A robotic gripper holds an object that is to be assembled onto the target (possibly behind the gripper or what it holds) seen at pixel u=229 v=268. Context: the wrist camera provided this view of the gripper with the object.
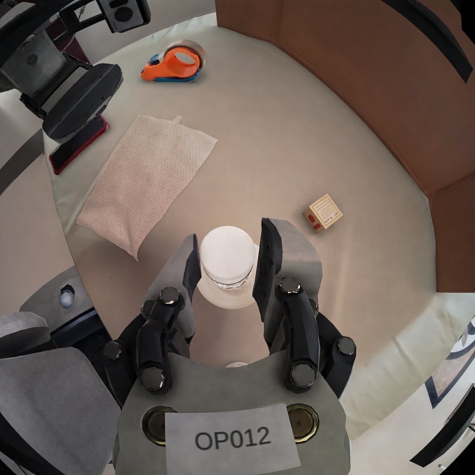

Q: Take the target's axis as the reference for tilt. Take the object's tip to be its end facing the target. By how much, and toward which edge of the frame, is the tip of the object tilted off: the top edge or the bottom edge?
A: 8° toward the bottom edge
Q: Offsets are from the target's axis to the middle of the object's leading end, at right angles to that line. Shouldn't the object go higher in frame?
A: No
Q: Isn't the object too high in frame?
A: Yes
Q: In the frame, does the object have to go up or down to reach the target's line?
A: It has to go down in the frame.
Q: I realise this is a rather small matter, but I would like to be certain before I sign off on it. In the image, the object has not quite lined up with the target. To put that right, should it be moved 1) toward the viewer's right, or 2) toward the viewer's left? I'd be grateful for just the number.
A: 1
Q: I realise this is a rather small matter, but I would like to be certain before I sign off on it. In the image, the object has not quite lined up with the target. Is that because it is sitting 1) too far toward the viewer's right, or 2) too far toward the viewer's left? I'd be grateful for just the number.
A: 2
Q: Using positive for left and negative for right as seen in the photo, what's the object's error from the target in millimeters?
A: +1.0 mm
